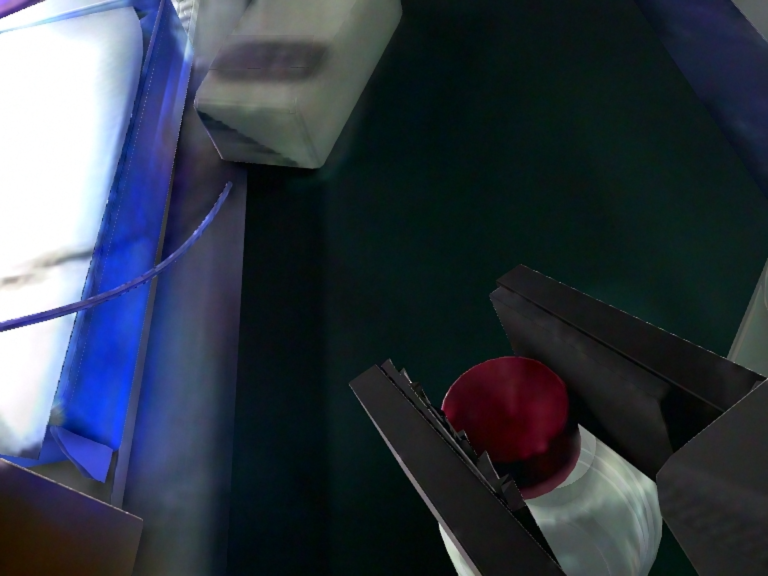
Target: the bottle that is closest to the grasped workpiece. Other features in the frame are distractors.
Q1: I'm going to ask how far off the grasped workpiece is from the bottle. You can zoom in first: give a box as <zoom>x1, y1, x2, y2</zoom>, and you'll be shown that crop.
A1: <zoom>380, 306, 650, 576</zoom>
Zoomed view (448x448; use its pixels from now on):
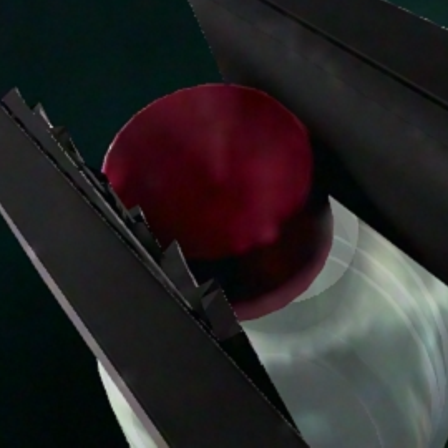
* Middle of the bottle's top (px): (270, 221)
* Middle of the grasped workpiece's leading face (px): (228, 231)
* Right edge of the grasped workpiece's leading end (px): (334, 220)
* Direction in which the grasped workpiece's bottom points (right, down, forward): [0.33, 0.70, 0.64]
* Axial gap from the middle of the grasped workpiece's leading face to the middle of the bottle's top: 1.0 cm
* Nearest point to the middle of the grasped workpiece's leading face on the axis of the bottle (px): (269, 189)
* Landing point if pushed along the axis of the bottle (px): (231, 261)
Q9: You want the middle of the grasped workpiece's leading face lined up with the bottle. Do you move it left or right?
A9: Right
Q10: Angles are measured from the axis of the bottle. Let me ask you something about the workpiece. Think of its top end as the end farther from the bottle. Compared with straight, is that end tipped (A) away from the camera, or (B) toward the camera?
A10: A
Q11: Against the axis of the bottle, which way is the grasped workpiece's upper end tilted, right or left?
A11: Left
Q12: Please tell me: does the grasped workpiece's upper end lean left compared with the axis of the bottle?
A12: Yes
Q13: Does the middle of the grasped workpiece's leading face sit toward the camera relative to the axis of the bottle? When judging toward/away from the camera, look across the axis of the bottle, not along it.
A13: Yes
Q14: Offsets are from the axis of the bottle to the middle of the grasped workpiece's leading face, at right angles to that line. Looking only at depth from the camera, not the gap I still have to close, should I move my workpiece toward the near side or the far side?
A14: Toward the far side.
